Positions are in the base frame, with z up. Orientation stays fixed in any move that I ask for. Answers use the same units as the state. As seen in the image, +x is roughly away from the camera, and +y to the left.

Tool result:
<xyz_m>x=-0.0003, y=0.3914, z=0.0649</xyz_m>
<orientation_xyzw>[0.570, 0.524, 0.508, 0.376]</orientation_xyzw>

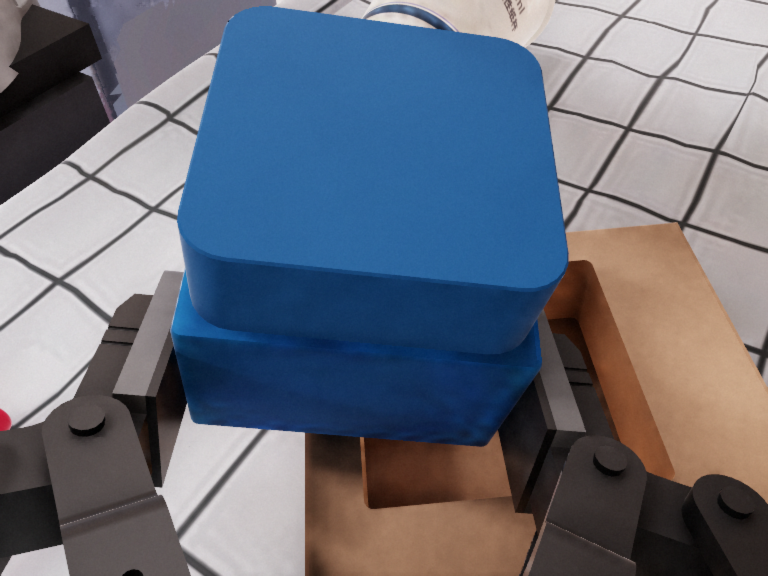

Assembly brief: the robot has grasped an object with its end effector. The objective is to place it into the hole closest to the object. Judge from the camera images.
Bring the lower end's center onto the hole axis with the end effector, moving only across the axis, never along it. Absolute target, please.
x=-0.0075, y=0.3578, z=0.0649

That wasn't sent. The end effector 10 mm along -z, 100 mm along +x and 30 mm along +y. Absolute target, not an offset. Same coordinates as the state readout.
x=0.0997, y=0.4214, z=0.0549
